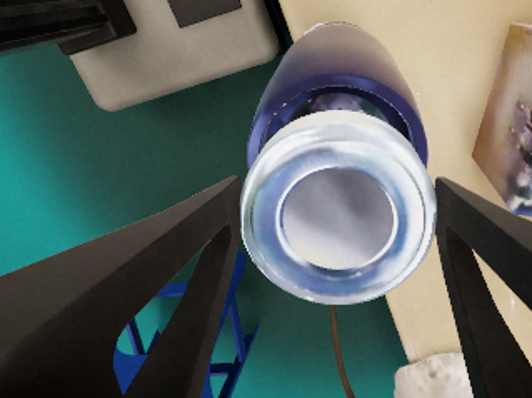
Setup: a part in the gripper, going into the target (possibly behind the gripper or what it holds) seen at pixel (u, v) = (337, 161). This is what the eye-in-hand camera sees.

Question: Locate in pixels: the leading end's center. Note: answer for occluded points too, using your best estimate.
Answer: x=338, y=197
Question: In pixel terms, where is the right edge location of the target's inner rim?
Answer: x=416, y=161
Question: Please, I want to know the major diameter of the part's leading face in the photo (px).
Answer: 179
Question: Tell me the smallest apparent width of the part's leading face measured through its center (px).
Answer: 164
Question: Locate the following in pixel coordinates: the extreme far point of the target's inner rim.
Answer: x=337, y=227
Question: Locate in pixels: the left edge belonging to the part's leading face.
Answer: x=248, y=196
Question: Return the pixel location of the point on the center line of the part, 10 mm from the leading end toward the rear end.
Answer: x=338, y=212
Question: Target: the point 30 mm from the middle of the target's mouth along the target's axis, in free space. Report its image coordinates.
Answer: x=337, y=206
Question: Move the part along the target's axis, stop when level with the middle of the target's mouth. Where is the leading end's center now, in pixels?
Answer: x=338, y=162
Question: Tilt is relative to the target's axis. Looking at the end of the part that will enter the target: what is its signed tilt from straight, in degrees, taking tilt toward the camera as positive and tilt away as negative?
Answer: -6°
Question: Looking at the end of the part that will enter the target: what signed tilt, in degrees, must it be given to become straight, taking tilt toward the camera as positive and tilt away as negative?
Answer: 6°
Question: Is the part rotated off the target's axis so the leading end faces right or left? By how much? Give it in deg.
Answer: 0°
